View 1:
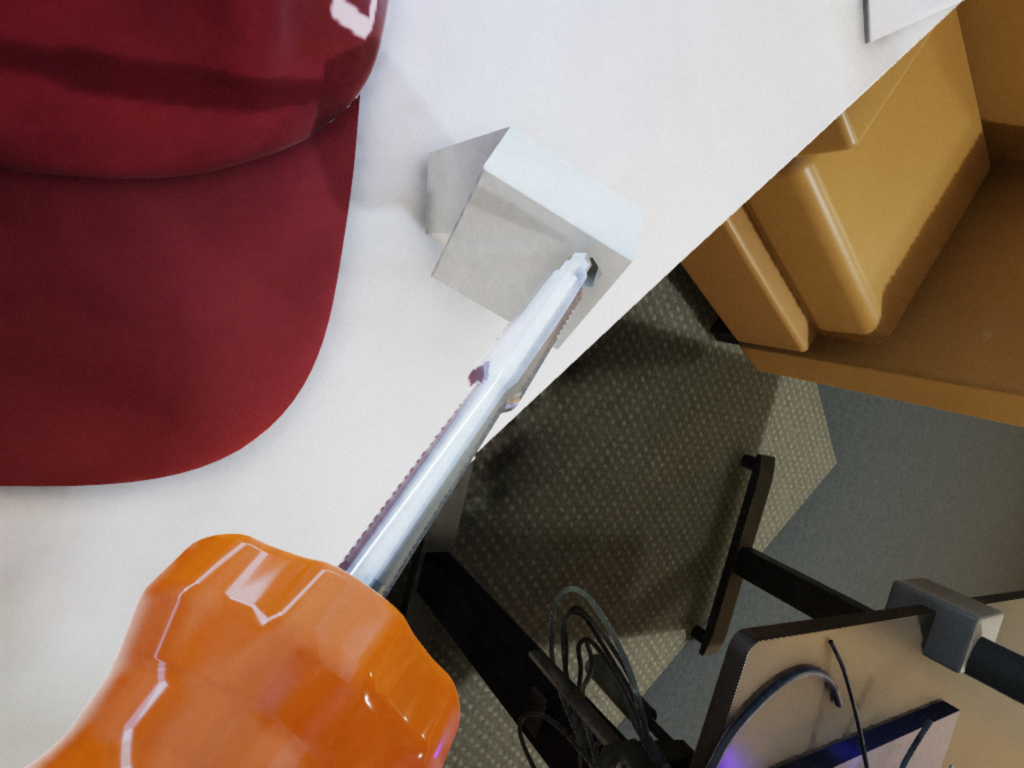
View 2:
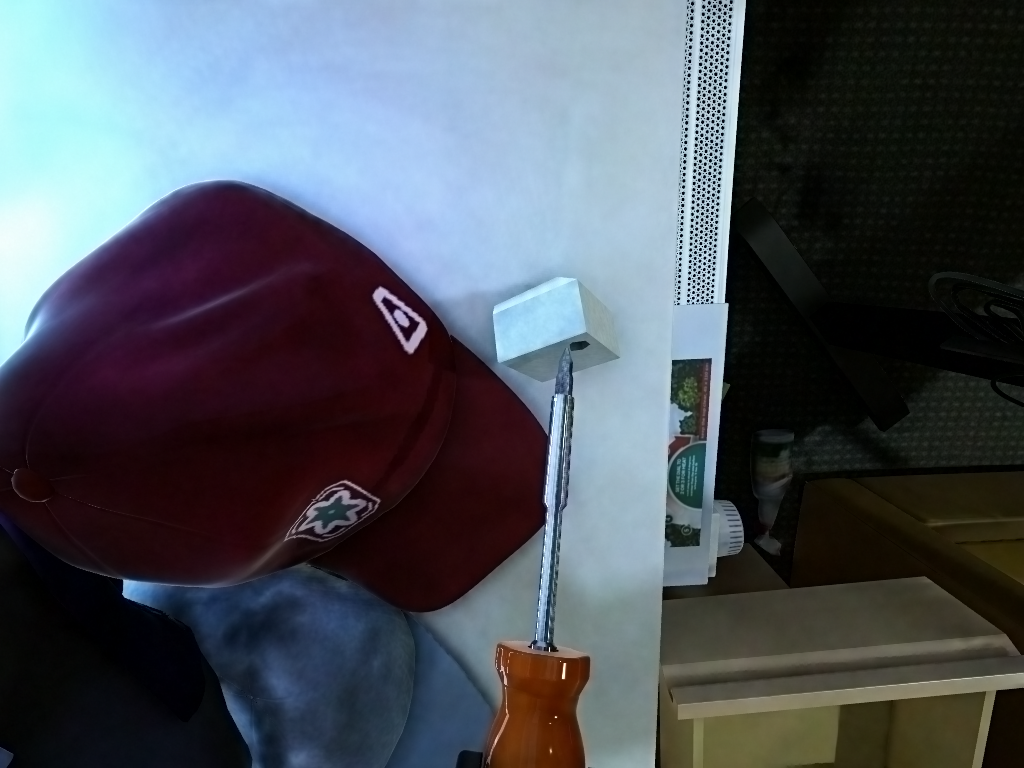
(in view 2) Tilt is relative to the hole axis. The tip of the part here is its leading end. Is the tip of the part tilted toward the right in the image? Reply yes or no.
yes
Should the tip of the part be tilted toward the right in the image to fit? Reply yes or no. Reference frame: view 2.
no
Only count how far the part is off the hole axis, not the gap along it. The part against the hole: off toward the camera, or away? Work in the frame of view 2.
toward the camera
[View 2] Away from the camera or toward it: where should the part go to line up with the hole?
Away from it
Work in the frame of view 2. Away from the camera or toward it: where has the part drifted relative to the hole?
Toward it
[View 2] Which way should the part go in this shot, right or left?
It should go right.
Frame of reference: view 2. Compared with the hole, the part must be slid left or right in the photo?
Right
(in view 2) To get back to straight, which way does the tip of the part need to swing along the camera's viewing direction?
Toward the camera
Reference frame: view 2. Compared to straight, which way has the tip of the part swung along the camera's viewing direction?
Away from the camera
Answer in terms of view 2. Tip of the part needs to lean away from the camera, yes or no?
No
